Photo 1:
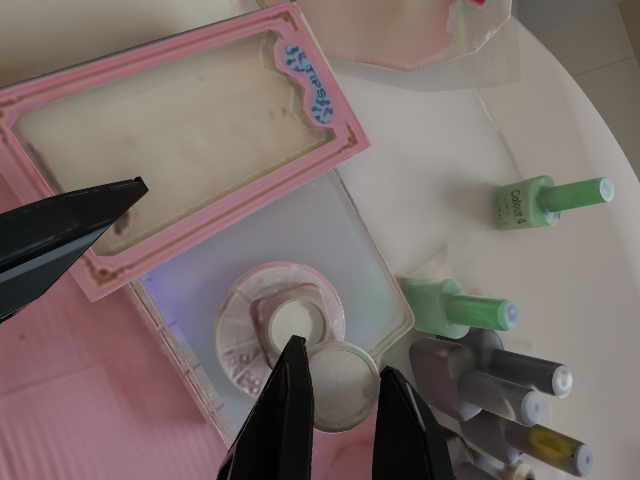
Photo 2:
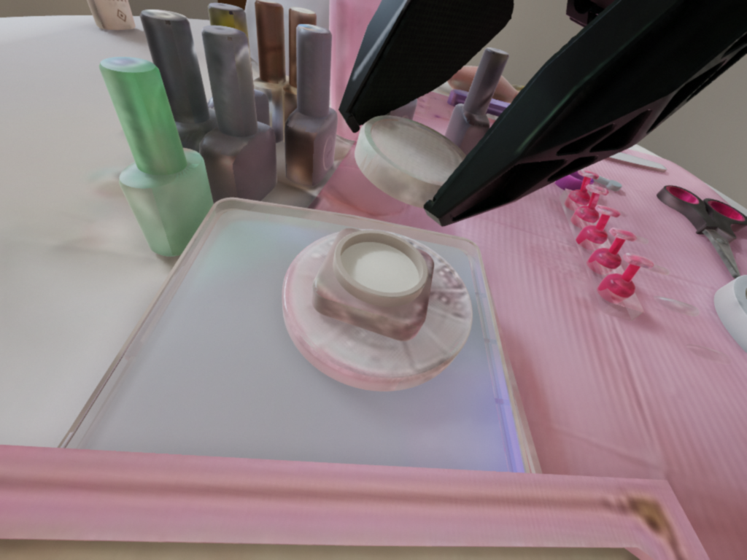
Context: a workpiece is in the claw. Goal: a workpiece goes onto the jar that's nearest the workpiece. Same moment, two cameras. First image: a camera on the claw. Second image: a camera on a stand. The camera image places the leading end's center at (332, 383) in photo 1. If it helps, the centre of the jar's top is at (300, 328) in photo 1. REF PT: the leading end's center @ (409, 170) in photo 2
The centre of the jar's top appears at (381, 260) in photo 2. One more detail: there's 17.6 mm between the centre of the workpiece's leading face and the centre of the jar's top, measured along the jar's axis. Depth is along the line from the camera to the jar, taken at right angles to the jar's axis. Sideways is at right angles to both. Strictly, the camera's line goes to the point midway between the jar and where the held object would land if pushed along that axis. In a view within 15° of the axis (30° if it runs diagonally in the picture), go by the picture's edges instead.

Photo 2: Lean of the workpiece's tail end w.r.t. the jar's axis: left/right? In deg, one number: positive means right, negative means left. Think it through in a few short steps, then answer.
Leading end at (409, 170)
10 mm back along its center line: (426, 135)
If it were straight, that would be at (420, 132)
The difference has a component of 5.7 px right
At about 4.11 px/mm, that's 5.7 / 4.11 = 1.4 mm
Its tail end leans asin(1.4 / 10) = 8° that way, so its leading end points left
Answer: 8
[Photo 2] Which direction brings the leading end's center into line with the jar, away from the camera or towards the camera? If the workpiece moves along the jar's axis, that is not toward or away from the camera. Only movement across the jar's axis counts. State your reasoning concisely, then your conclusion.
Photo 2: leading end at (409, 170), jar at (381, 260)
Photo 1: leading end at (332, 383), jar at (300, 328)
Let g be the gap along the axis, d the offset away from photo 2's camera, and s the offset to the right in photo 2
s ≈ 0.6 mm
In photo 2 it looks 25.1 mm out along the axis: 0.73 g + 0.68 d = 25.1
In photo 1 it looks 13.4 mm across the axis (down is positive): 0.73 d + 0.69 s = 13.4
Solving: g = 17.8 mm, d = 17.8 mm
Answer: towards
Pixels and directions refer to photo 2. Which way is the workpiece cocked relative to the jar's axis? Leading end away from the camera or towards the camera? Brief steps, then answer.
If it were straight, the workpiece would be seen about 64° from end-on
It's seen about 62° from end-on
Its tail end leans 64 - 62 = 2° towards the camera, so its leading end points away from the camera
Answer: away
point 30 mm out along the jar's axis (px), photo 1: (333, 341)
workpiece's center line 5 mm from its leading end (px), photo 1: (337, 387)
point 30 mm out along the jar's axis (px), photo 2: (412, 153)
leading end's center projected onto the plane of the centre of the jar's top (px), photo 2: (394, 222)
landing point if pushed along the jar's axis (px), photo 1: (313, 370)
